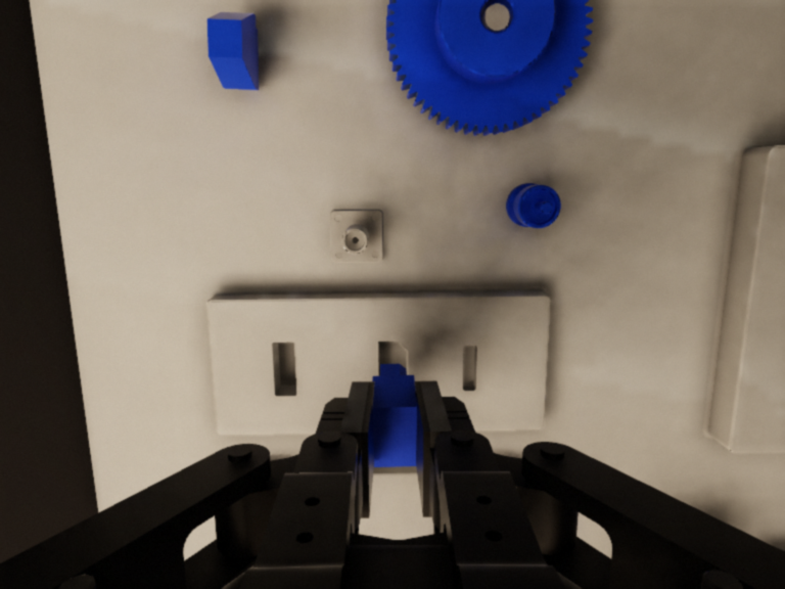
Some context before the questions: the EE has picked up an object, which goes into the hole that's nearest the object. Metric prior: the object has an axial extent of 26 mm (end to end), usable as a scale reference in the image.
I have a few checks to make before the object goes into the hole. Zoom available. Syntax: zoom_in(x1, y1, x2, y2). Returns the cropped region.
zoom_in(330, 300, 500, 470)
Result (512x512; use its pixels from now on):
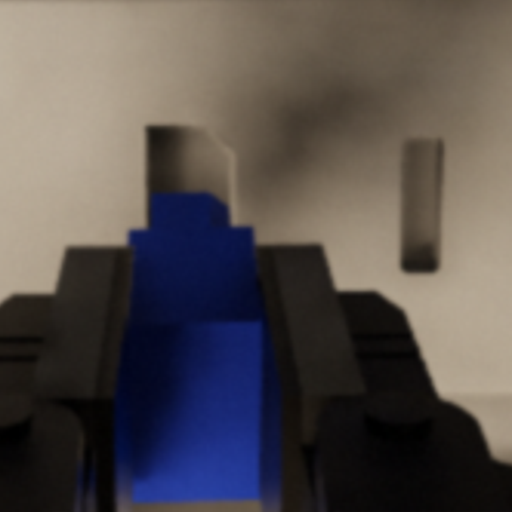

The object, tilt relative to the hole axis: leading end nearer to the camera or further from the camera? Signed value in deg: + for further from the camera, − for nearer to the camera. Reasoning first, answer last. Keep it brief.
If it were straight, the object would be seen about 22° from end-on
It's seen about 34° from end-on
Its back end leans 34 - 22 = 12° further from the camera, so its leading end points nearer to the camera
Answer: -12

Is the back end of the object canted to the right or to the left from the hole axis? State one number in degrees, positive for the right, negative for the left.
-2

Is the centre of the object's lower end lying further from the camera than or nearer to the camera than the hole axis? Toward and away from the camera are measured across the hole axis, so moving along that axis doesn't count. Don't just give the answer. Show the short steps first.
Leading end at (192, 257), hole at (190, 203)
Gap along the axis ≈ 12.0 mm
Pushed straight in, it lands at (189, 218)
Its miss has a component of 15.4 px further from the camera
Scale that way ≈ 8.19 px/mm
Offset = 15.4 / 8.19 = 1.9 mm
Answer: Further
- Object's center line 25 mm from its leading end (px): (195, 408)
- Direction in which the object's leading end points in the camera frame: [-0.01, -0.42, 0.91]
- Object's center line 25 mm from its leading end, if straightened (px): (199, 357)
